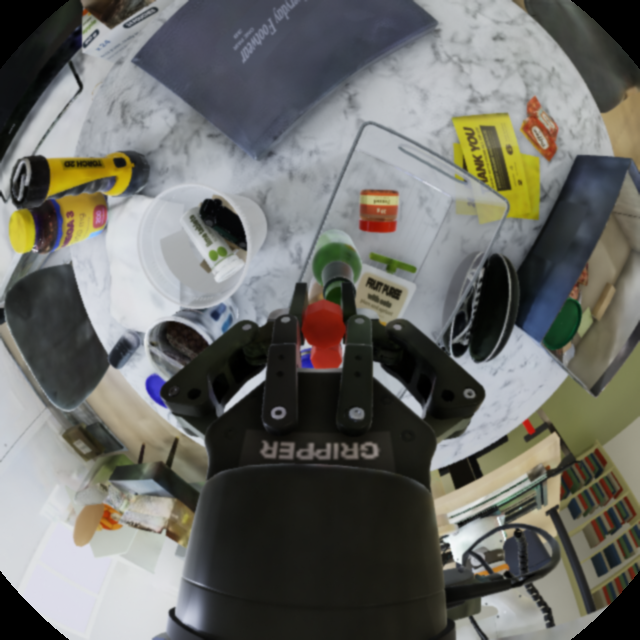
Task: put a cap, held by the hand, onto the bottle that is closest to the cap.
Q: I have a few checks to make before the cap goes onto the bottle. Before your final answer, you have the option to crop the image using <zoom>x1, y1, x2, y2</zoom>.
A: <zoom>280, 260, 380, 360</zoom>
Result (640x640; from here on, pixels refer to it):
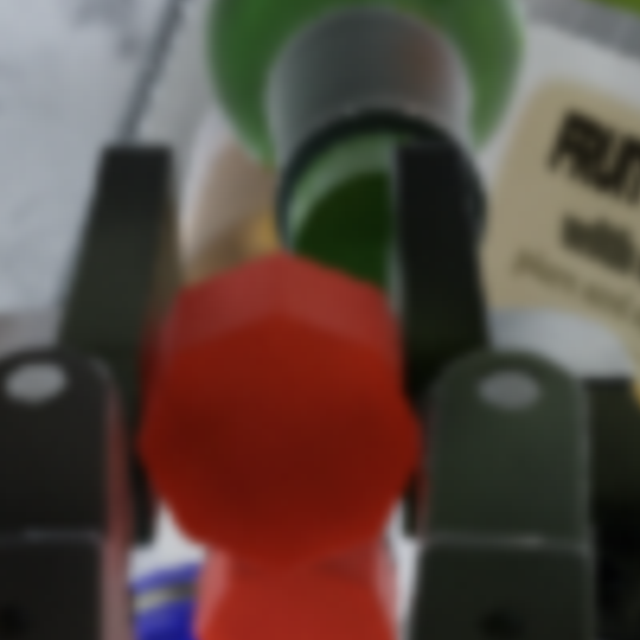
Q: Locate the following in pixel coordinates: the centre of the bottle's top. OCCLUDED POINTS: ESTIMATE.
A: [386, 259]
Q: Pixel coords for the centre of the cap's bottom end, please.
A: [281, 382]
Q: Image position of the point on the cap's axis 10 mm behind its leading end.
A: [279, 427]
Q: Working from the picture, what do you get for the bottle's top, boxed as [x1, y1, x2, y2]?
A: [292, 169, 480, 344]
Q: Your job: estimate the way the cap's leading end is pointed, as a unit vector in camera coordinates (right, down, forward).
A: [0.03, -0.38, 0.92]
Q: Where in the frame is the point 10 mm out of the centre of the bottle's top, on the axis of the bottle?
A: [389, 296]
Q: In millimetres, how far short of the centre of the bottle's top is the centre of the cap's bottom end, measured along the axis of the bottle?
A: 31.7 mm
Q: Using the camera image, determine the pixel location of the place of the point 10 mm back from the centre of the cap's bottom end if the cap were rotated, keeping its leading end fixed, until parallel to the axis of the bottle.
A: [279, 433]
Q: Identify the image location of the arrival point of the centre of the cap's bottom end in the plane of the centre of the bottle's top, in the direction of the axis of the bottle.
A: [287, 251]
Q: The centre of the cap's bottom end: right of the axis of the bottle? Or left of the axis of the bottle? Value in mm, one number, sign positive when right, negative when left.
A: -10.5
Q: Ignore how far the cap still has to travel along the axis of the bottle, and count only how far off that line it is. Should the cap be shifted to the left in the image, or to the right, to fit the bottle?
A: It should be shifted to the right.
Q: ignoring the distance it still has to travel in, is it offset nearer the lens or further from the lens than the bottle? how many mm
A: nearer the lens, 1.3 mm
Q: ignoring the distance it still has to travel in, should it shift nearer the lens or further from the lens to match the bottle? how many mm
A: further from the lens, 1.3 mm
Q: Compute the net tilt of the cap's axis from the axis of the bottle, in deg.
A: 3
